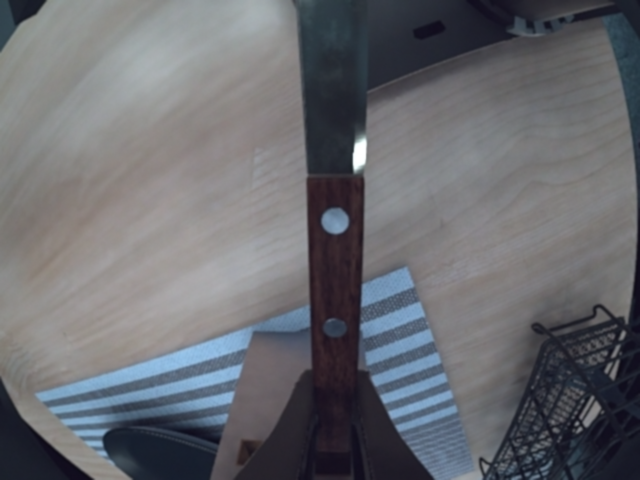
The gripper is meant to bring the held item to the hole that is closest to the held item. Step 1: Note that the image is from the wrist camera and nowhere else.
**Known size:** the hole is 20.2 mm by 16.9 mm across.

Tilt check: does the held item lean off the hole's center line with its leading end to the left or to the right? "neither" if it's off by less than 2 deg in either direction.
neither

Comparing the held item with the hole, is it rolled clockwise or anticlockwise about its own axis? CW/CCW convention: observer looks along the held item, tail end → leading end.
Clockwise

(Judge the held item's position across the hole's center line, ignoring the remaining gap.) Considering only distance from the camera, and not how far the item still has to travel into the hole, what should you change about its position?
Move it closer to the camera

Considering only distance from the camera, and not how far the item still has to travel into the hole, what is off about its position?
It is too far from the camera

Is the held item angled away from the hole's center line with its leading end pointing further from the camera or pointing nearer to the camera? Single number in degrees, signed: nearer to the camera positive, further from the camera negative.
0

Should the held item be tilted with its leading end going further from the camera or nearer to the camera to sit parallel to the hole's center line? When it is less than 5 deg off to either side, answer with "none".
none

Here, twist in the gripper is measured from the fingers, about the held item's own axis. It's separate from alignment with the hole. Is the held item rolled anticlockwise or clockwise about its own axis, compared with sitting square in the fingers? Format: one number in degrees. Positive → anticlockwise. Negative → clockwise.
-2
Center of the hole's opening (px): (334,456)
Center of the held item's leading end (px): (333,441)
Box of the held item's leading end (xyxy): [314, 430, 352, 453]
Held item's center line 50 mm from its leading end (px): (335,352)
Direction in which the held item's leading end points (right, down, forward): [0.02, 0.92, 0.40]
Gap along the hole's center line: 7.4 mm
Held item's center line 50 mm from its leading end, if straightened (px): (332,351)
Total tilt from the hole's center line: 1 deg
